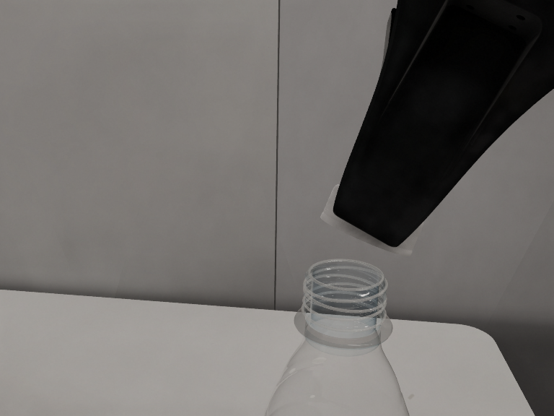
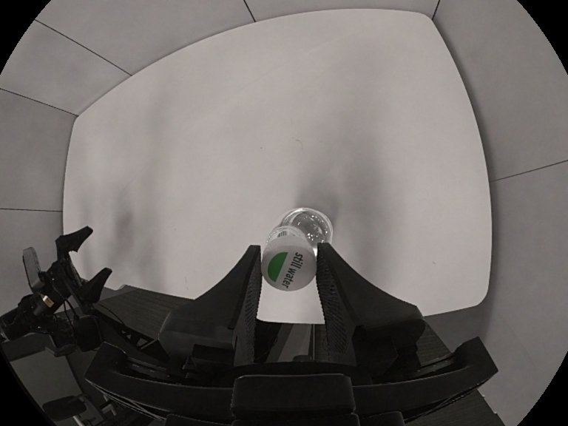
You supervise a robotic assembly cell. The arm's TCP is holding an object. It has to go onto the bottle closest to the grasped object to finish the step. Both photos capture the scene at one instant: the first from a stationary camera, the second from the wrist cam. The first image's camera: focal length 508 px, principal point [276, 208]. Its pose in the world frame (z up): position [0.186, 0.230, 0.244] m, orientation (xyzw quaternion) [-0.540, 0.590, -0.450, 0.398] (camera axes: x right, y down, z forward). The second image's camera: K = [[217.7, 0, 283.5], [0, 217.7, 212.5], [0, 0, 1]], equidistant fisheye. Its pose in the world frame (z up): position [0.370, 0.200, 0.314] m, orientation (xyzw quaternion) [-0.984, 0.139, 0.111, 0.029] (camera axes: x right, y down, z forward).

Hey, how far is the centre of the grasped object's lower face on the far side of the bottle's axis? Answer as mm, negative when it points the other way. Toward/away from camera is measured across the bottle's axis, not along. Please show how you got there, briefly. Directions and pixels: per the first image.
The first image: leading end at [364, 235], bottle at [345, 272]
The second image: leading end at [288, 259], bottle at [283, 247]
Let g be the gap along the axis, d the offset away from the first image's camera, and s the offset to the right in the first image
s ≈ 5.4 mm
In the first image it looks 12.4 mm out along the axis: 0.92 g + 0.39 d - 0.01 s = 12.4
In the second image it looks 0.7 mm out along the axis: 0.26 g - 0.84 d + 0.48 s = 0.7
Solving: g = 11.1 mm, d = 5.7 mm
Answer: 5.7
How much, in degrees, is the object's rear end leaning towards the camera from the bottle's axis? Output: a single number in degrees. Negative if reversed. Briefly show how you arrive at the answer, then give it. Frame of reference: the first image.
If it were straight, the object would be seen about 71° from end-on
It's seen about 84° from end-on
Its rear end leans 84 - 71 = 13° farther from the camera, so its leading end points closer to the camera
Answer: -13
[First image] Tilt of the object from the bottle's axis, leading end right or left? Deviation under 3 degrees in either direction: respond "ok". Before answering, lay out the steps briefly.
Leading end at [364, 235]
10 mm back along its center line: [377, 207]
If it were straight, that would be at [366, 206]
The difference has a component of 10.5 px right
At about 3.16 px/mm, that's 10.5 / 3.16 = 3.3 mm
Its rear end leans asin(3.3 / 10) = 19° that way, so its leading end points left
Answer: left
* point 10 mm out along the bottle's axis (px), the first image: [347, 243]
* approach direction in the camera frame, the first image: [-0.02, 0.96, 0.28]
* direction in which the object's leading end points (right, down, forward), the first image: [-0.38, 0.92, 0.12]
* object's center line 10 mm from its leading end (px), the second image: [288, 268]
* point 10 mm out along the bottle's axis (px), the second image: [279, 249]
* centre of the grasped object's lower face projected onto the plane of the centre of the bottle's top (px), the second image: [292, 256]
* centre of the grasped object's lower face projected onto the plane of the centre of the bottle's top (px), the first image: [362, 267]
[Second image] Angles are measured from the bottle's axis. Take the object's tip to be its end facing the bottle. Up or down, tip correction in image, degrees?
Down 19°
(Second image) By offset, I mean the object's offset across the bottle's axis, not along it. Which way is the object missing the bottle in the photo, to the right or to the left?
It's missing it to the right.
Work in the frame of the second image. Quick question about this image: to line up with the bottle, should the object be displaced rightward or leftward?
It should be displaced leftward.
